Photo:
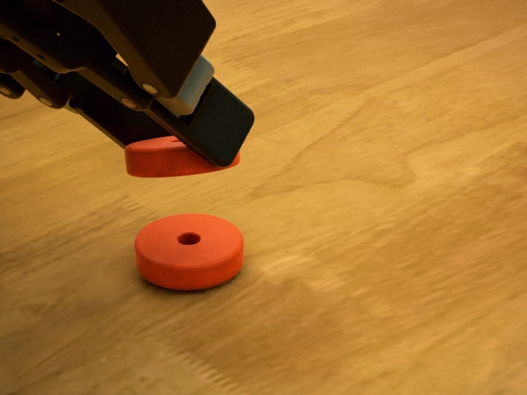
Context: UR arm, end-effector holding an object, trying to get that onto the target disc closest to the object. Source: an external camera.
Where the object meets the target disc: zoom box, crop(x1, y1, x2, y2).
crop(40, 80, 320, 360)
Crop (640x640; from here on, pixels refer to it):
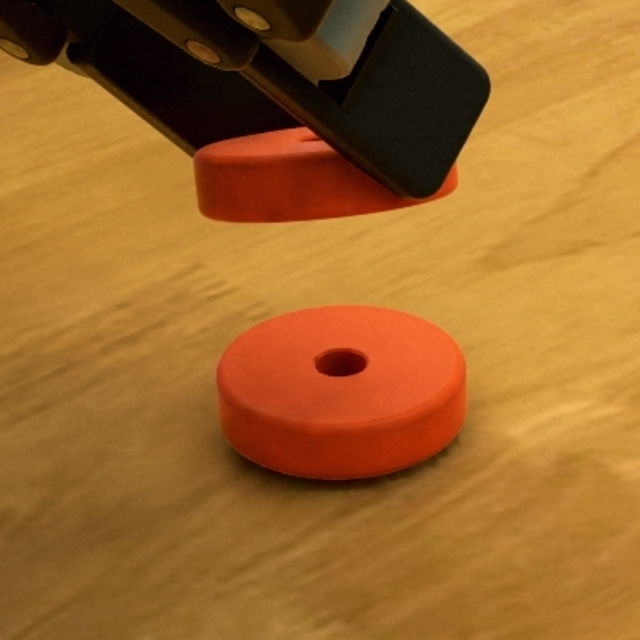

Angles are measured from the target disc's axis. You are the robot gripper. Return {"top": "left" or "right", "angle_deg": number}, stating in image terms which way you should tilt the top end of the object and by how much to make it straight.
{"top": "right", "angle_deg": 4}

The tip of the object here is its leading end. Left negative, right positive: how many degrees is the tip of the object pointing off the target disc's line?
4°

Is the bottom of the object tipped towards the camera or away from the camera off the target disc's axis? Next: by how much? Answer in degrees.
towards, 20 degrees

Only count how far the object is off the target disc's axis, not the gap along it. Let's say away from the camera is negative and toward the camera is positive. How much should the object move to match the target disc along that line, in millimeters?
-7.1 mm

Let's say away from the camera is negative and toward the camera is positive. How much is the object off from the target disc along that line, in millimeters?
+7.1 mm

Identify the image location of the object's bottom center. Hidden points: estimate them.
(329, 203)

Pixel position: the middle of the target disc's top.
(340, 362)

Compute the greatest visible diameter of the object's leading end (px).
262 px

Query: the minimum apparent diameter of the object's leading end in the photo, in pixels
32 px

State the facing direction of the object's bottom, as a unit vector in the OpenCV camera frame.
[0.10, 0.98, 0.15]

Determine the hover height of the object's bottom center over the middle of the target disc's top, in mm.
30.5 mm

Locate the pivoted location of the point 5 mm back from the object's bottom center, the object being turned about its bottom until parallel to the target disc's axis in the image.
(328, 172)

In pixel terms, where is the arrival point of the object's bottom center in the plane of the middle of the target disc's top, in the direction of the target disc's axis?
(337, 386)
